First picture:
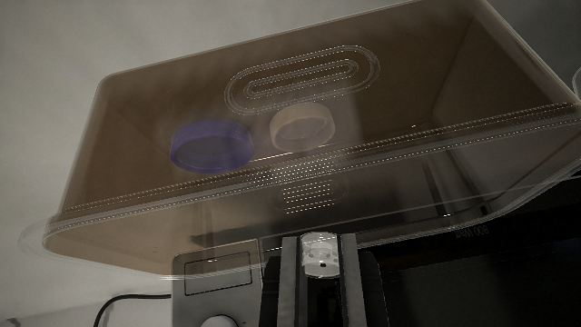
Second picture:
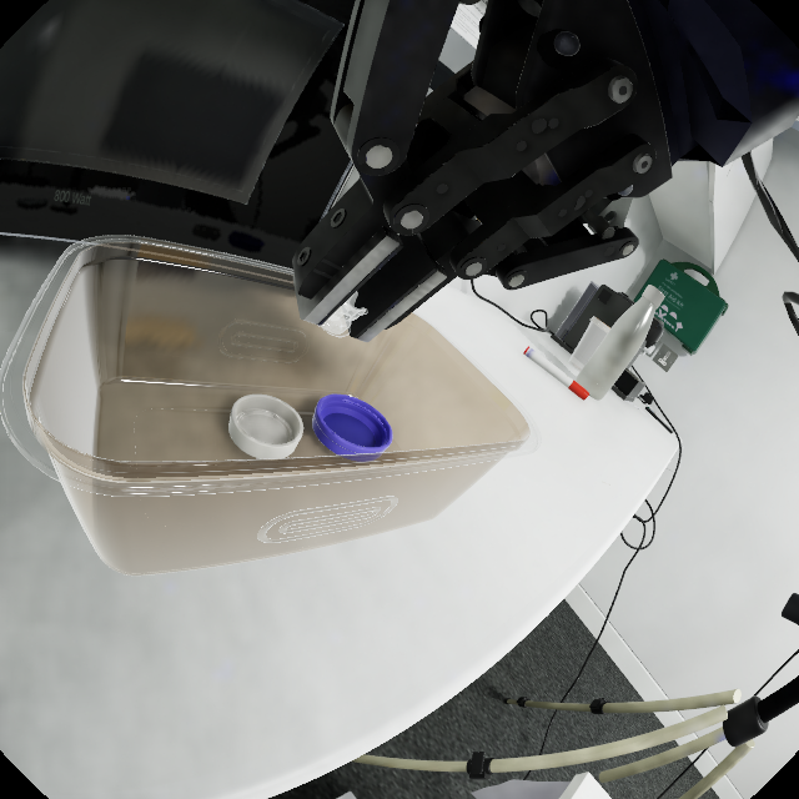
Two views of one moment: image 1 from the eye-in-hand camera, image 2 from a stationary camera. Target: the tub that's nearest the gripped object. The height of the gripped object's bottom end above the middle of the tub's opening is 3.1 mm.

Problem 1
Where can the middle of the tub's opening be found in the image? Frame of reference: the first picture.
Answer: [320, 230]

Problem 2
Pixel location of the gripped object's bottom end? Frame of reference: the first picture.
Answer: [321, 240]

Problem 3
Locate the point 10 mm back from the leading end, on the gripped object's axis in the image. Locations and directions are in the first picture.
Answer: [321, 265]

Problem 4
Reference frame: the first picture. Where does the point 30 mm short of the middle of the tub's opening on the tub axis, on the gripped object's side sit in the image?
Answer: [337, 315]

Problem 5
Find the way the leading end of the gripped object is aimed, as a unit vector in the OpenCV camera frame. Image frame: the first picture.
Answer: [0.08, -0.80, 0.60]

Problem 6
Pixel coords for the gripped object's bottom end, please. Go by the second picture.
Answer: [324, 317]

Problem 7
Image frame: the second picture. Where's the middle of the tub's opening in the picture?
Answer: [325, 332]

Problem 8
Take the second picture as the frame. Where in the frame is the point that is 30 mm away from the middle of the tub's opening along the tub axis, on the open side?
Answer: [366, 248]

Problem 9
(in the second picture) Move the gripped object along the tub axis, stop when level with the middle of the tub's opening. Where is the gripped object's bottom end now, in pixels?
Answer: [320, 325]

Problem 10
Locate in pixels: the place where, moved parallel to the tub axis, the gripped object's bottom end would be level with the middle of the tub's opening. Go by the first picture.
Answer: [320, 232]

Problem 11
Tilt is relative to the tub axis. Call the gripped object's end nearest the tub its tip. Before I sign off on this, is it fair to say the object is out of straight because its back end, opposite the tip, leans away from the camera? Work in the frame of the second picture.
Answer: No

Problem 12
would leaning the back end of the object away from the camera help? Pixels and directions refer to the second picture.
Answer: yes

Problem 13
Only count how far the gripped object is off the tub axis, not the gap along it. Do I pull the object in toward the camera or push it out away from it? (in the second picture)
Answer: Pull it in toward the camera, 4.1 mm.

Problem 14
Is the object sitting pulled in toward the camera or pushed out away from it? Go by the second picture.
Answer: Pushed out away from the camera, 4.1 mm.

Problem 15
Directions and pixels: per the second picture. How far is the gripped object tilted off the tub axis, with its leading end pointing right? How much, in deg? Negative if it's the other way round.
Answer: -16.6
